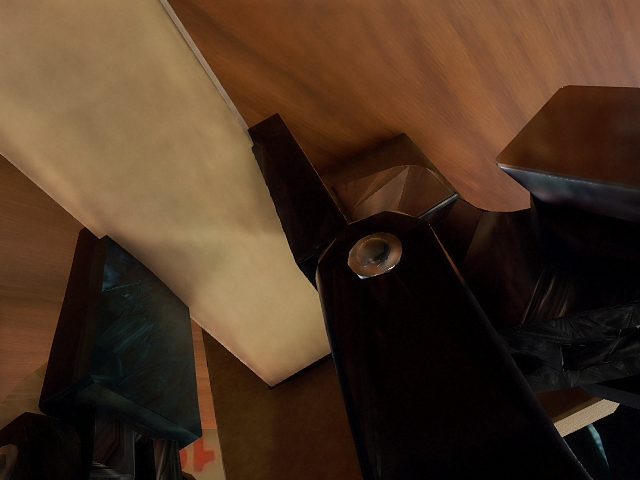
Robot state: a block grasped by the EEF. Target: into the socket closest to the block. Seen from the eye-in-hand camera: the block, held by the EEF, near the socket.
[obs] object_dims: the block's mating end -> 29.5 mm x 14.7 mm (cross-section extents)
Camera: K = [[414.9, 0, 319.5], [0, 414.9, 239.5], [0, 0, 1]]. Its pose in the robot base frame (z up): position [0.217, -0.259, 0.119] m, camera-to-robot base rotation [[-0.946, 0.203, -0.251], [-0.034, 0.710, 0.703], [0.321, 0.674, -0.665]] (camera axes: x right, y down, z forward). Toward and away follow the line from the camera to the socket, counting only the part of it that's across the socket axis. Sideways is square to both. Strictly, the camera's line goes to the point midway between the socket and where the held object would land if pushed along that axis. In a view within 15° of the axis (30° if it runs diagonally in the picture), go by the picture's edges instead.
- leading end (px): (314, 336)
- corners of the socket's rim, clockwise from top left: (254, 334), (355, 281), (381, 333), (269, 391)
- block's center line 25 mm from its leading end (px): (264, 280)
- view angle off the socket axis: 32°
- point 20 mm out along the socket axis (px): (283, 299)
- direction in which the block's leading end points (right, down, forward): [0.43, 0.65, 0.63]
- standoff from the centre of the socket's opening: 2 mm
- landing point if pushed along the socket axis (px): (317, 339)
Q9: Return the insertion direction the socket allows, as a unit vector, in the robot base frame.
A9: [-0.40, 0.92, 0.00]
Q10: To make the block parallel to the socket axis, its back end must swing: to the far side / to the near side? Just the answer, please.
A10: near side
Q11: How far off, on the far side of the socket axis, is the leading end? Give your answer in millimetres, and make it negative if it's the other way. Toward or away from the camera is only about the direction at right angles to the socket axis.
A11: -2
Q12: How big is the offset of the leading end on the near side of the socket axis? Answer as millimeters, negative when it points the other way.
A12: 2
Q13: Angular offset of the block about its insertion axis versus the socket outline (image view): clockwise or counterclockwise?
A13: counterclockwise
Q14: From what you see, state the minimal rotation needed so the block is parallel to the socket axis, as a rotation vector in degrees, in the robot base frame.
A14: [-8, -3, -2]
